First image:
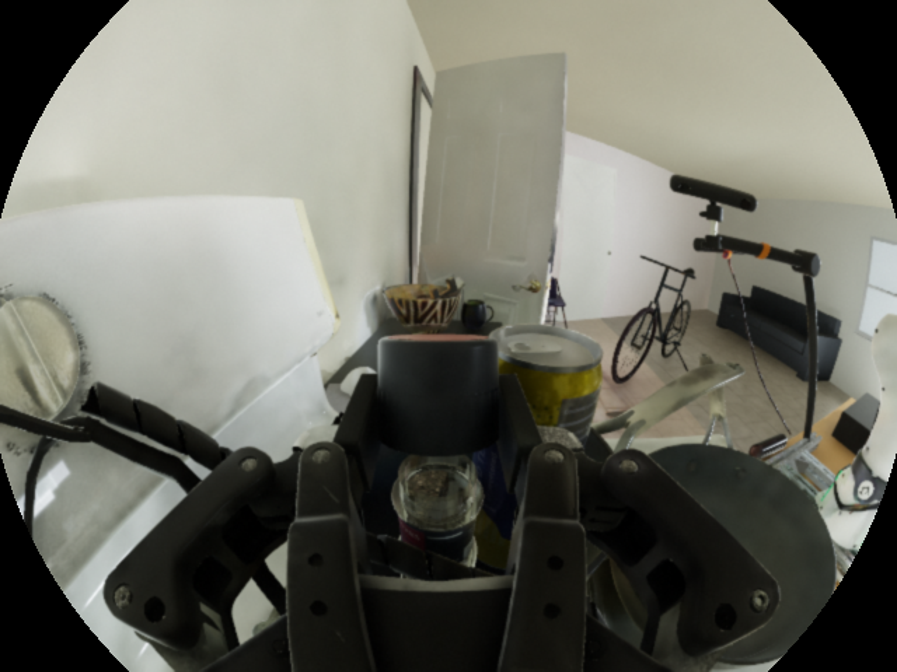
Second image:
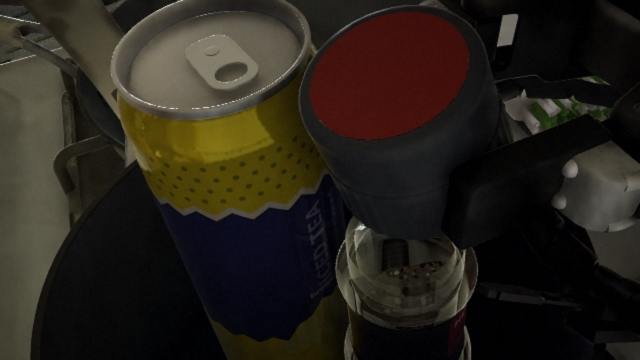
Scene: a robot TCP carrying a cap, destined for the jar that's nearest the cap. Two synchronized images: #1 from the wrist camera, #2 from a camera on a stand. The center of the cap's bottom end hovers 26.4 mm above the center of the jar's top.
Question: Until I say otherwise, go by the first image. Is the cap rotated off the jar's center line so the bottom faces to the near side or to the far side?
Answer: Near side
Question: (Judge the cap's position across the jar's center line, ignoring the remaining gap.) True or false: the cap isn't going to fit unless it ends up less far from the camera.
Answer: False
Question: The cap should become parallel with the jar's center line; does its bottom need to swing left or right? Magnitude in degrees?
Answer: 1 degree left
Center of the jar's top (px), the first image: [437, 472]
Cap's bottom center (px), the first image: [438, 431]
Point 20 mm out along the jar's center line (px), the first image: [438, 435]
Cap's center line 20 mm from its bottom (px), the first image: [438, 377]
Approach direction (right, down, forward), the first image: [-0.02, 0.94, 0.34]
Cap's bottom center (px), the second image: [423, 161]
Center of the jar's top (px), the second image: [405, 236]
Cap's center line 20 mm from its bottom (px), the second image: [403, 112]
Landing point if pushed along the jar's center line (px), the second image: [422, 227]
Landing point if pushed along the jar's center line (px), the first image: [438, 482]
